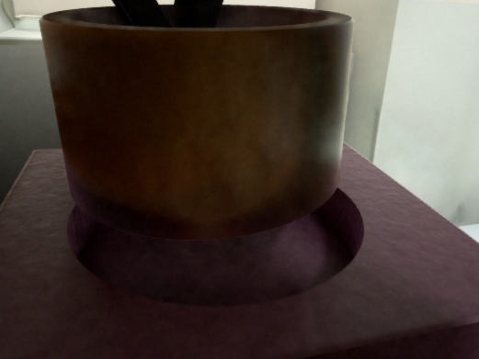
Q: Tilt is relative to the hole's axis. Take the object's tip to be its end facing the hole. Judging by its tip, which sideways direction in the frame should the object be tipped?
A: Left
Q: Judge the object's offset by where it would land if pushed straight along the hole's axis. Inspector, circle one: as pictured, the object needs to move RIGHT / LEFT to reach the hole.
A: Right
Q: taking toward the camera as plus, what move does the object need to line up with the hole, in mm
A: +14 mm
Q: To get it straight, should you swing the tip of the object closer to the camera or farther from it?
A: closer
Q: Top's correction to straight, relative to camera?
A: 2° away from the camera.
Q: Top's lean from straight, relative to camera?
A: 2° toward the camera.
